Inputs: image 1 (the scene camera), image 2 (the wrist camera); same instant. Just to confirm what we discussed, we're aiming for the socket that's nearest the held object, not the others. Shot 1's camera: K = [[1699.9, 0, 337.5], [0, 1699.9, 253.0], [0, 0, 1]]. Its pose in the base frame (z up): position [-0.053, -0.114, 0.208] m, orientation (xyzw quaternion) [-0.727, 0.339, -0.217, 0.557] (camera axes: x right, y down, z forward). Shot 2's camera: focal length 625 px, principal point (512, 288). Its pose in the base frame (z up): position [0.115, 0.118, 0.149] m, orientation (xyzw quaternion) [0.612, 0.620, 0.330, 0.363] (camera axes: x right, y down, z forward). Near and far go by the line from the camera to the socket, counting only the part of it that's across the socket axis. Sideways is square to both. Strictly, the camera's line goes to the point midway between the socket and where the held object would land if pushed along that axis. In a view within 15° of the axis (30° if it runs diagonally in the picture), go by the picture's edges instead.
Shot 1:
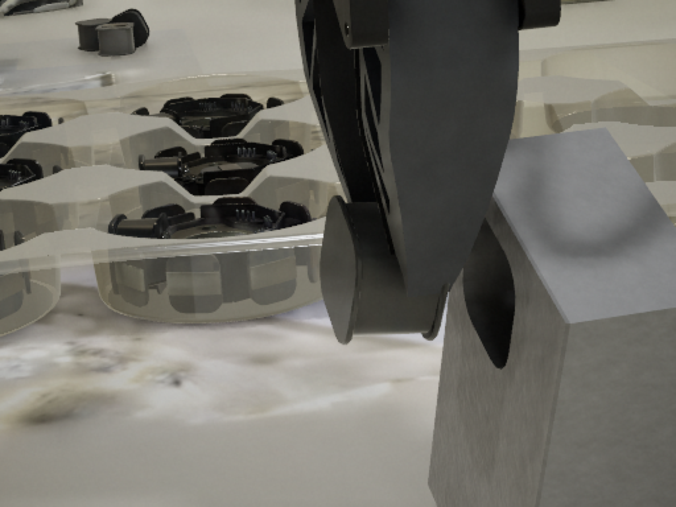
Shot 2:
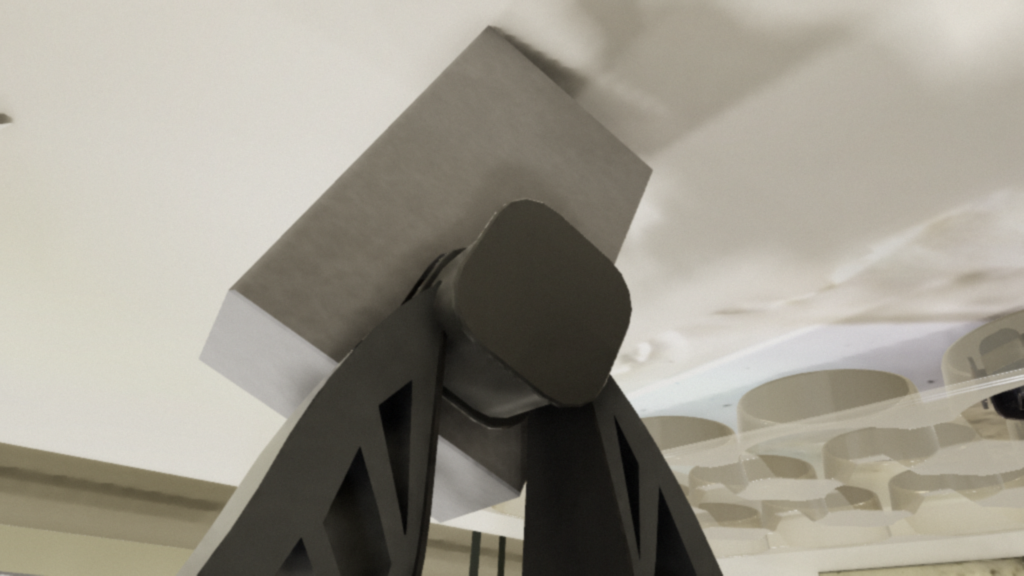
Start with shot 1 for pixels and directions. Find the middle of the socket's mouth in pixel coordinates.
(487, 289)
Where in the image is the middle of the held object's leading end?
(433, 266)
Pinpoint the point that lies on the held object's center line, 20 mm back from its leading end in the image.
(341, 269)
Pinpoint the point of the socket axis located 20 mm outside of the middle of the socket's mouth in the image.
(400, 302)
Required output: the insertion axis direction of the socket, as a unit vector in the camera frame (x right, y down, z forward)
[0.96, -0.13, 0.24]
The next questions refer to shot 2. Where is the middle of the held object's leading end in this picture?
(480, 337)
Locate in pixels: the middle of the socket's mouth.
(476, 330)
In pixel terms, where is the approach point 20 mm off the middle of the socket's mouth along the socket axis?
(531, 287)
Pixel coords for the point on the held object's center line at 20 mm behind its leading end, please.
(548, 299)
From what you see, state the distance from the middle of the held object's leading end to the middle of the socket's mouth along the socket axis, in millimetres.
14.2 mm
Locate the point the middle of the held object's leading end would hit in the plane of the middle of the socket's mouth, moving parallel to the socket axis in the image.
(443, 365)
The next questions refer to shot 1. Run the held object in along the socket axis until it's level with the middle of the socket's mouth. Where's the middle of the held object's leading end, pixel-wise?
(496, 257)
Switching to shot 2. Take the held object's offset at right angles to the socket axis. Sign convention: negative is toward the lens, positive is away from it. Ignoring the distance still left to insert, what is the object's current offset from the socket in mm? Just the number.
-11.0
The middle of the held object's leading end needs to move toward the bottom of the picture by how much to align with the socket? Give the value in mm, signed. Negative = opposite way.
-1.4
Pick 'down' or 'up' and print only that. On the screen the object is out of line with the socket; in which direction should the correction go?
up
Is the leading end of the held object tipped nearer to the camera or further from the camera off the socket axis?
Further
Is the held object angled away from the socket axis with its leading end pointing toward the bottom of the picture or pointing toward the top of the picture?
Up
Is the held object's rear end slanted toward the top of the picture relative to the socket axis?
No
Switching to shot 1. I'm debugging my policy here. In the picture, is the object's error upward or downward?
Upward
